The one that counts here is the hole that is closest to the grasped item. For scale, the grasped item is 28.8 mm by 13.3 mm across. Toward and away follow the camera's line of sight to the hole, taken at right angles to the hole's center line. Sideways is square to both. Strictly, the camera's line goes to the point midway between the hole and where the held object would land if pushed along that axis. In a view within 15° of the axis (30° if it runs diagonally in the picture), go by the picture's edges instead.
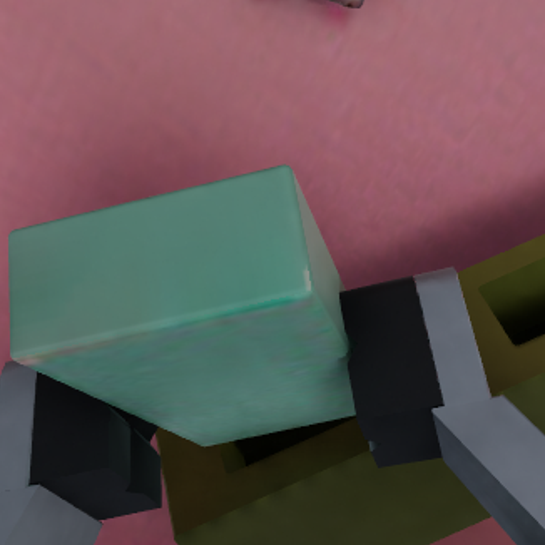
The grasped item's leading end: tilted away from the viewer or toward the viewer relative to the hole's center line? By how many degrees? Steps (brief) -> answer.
If it were straight, the grasped item would be seen about 37° from end-on
It's seen about 16° from end-on
Its rear end leans 37 - 16 = 21° toward the viewer, so its leading end points away from the viewer
Final answer: away, 21°

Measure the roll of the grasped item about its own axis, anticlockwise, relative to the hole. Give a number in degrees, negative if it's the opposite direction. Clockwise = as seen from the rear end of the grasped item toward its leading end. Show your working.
Across its leading end, its midline runs from (197, 406) to (372, 368)
Matched to the hole, that would run from (201, 424) to (366, 350)
So it's rolled about 12° clockwise
Final answer: -12

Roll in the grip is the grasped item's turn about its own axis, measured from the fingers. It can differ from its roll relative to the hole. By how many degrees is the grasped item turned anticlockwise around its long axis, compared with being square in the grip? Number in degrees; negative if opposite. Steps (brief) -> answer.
Across its leading end, its midline runs from (197, 406) to (372, 368)
Square in the fingers, that would run from (197, 404) to (372, 369)
So it's rolled about 1° anticlockwise
Final answer: 1

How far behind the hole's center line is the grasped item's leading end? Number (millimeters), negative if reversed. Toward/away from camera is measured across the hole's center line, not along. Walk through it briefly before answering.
Leading end at (283, 387), hole at (297, 403)
Gap along the axis ≈ 10.1 mm
Pushed straight in, it lands at (302, 420)
Its miss has a component of 16.3 px toward the viewer
Scale that way ≈ 4.97 px/mm
Offset = 16.3 / 4.97 = 3.3 mm
Final answer: -3.3

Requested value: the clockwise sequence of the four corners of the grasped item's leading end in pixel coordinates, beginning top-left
(192, 365), (363, 328), (381, 410), (202, 448)

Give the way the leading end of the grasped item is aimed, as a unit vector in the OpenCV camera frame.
[0.19, 0.41, 0.89]

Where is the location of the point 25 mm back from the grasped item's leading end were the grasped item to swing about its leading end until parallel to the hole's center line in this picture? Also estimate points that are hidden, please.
(229, 290)
